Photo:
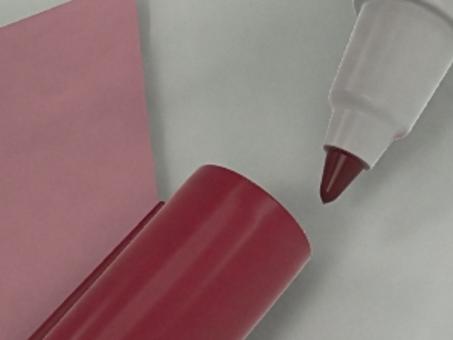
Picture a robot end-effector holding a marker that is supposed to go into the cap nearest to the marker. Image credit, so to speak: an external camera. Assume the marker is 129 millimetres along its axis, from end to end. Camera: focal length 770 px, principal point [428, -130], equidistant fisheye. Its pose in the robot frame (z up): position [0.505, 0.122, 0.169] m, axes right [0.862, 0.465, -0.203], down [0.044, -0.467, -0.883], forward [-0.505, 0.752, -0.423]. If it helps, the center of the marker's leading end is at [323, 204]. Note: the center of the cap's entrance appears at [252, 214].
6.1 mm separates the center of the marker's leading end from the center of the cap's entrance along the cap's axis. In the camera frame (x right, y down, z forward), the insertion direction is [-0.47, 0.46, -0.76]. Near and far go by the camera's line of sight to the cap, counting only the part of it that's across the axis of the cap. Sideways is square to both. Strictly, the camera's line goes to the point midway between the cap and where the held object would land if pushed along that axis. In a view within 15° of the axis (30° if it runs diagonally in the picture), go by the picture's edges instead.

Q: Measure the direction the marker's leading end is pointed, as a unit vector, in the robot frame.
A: [0.01, -0.96, -0.28]
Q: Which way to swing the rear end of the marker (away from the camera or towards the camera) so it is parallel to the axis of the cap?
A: away
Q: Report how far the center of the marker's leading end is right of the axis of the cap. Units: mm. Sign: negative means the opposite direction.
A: 5.3
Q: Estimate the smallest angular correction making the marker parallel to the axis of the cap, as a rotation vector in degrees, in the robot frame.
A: [-17, 0, 0]
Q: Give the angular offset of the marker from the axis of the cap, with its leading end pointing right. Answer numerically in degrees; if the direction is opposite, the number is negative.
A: 11
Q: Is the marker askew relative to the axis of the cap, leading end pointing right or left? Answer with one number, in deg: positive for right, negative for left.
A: 11
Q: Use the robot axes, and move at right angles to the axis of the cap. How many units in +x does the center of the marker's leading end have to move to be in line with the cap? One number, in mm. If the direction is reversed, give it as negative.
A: -4.4
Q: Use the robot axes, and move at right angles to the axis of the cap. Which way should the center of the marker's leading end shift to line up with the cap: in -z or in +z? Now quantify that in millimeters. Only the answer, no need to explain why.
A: 3.0 mm +z
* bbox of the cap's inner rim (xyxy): [203, 169, 305, 256]
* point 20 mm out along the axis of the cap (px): [349, 98]
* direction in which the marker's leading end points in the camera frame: [-0.38, 0.70, -0.60]
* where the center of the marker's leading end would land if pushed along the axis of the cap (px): [292, 243]
